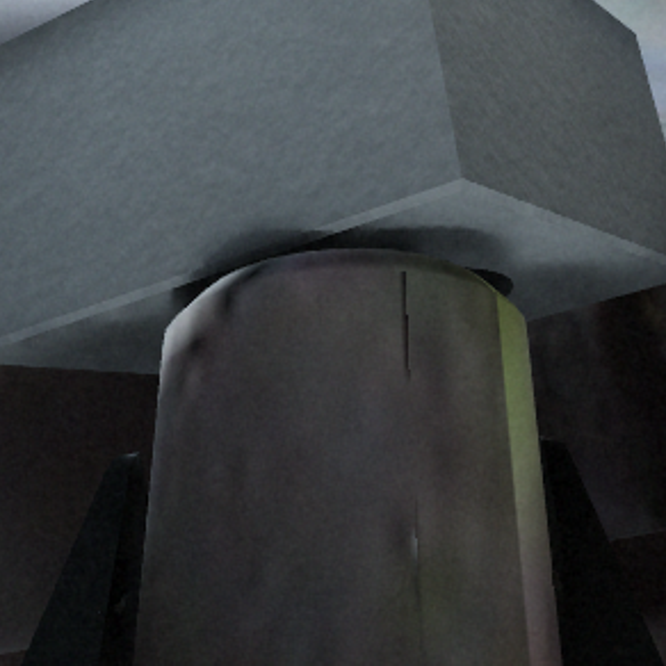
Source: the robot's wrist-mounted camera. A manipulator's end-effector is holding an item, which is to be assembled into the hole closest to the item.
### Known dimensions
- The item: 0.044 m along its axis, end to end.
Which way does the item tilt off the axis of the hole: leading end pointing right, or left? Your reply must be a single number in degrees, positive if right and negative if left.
7

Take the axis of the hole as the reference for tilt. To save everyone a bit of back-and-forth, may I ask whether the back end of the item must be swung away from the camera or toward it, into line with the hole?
Away

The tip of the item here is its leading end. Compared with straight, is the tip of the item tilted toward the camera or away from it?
The tip is tilted 10° away from the camera.

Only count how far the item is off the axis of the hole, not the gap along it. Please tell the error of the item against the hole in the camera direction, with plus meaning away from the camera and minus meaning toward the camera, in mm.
-17 mm

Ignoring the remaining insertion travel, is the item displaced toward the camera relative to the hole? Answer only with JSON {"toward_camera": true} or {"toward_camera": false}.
{"toward_camera": true}
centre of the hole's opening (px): (340, 318)
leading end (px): (345, 310)
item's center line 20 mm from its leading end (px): (345, 615)
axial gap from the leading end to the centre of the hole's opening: 3 mm
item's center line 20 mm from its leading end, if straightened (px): (386, 615)
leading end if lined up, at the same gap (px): (344, 351)
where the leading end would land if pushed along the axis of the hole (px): (340, 271)
